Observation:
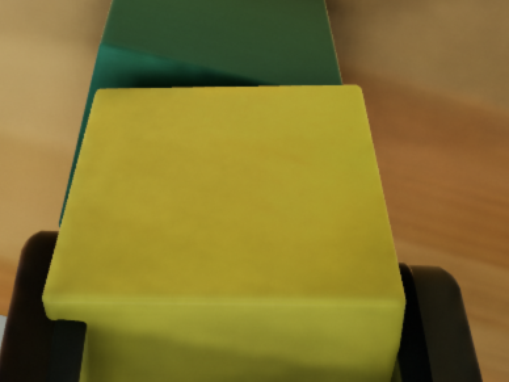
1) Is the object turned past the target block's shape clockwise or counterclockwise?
counterclockwise

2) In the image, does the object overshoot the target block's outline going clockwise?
No.

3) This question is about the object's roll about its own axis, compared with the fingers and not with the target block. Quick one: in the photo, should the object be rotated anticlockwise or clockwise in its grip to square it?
It should be rotated clockwise in its grip.

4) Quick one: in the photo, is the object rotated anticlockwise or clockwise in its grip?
It's rotated anticlockwise in its grip.

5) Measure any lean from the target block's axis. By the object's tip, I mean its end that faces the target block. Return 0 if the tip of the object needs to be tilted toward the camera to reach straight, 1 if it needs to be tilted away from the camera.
1

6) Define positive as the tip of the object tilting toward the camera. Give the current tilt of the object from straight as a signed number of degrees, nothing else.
2

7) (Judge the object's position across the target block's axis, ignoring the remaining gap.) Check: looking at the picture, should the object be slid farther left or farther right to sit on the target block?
Farther left
